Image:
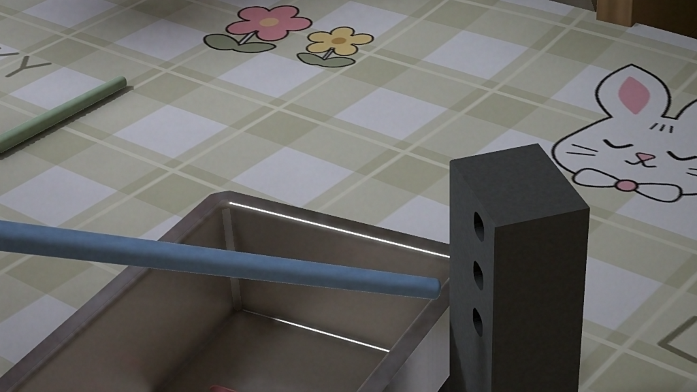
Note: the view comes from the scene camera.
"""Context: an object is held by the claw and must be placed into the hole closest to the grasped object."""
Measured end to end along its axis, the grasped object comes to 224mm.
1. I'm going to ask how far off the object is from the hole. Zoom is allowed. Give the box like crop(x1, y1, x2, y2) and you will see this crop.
crop(330, 190, 520, 380)
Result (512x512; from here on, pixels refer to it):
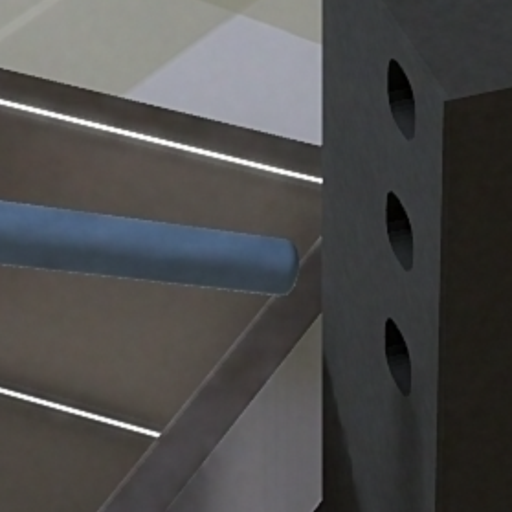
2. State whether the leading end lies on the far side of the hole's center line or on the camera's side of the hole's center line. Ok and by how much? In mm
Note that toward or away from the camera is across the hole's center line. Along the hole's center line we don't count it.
far side, 2.0 mm
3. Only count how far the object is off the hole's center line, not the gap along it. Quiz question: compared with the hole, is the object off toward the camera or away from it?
Away from it
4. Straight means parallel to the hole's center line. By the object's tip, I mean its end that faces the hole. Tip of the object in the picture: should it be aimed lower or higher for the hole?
higher
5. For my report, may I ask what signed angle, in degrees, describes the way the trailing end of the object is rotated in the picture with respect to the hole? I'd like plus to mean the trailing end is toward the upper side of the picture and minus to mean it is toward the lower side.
+19°
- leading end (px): (295, 269)
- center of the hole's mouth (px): (399, 231)
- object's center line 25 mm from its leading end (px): (36, 237)
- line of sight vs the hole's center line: 73 degrees
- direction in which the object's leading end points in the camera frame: [0.98, 0.13, 0.18]
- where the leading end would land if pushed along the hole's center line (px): (396, 247)
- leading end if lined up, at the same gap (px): (297, 253)
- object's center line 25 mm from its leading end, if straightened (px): (40, 323)
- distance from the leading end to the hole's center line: 2.5 mm
